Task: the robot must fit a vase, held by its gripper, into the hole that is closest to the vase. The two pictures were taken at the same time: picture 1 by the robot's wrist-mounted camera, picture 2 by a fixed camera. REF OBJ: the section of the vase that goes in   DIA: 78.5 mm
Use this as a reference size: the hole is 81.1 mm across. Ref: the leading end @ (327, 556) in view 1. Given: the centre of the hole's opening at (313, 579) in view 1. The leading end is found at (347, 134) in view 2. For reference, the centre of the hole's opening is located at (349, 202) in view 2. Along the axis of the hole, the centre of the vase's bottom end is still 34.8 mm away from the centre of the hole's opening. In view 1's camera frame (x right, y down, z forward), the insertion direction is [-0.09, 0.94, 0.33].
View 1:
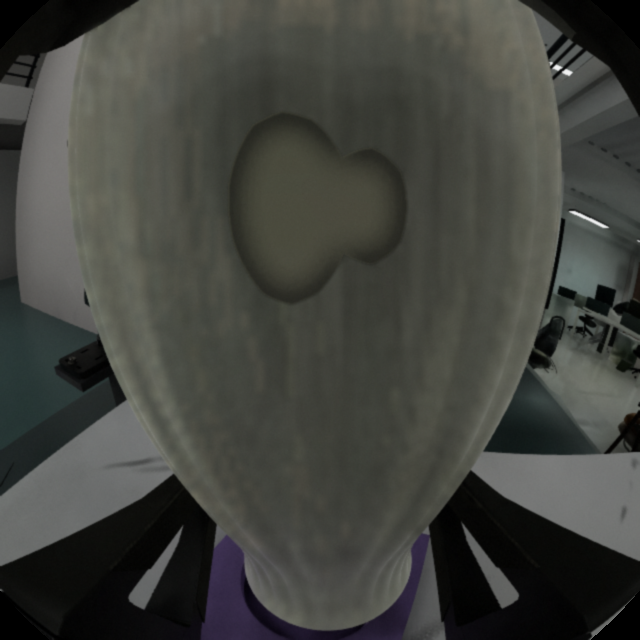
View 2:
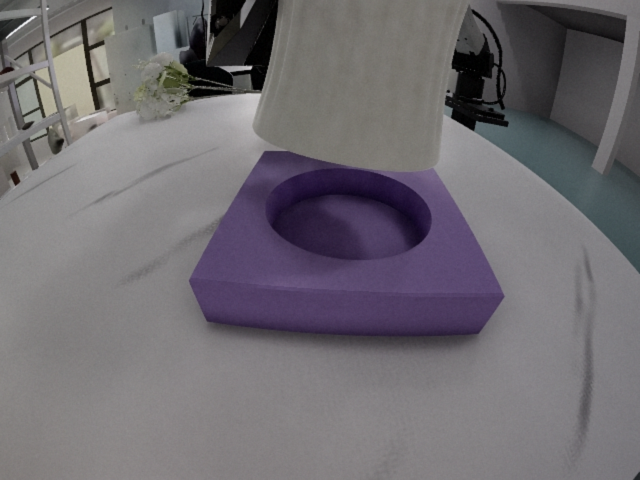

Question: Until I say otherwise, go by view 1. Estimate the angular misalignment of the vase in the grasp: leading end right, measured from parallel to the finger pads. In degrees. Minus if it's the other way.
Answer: 2
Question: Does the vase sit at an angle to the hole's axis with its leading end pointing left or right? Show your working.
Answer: Leading end at (327, 556)
50 mm back along its center line: (326, 502)
If it were straight, that would be at (343, 502)
The difference has a component of 17.2 px left
At about 2.83 px/mm, that's 17.2 / 2.83 = 6.1 mm
Its back end leans asin(6.1 / 50) = 7° that way, so its leading end points right
So: Right
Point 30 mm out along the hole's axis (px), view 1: (318, 560)
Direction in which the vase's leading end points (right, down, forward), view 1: [0.03, 0.95, 0.32]
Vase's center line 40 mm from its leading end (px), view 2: (364, 41)
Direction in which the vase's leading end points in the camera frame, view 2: [-0.14, 0.80, 0.59]
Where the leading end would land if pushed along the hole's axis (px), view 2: (342, 204)
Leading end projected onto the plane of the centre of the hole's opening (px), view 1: (320, 578)
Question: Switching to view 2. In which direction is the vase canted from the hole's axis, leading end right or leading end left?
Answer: Left
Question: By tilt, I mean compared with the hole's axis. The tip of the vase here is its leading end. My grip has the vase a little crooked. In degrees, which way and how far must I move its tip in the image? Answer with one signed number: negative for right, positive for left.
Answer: -6°
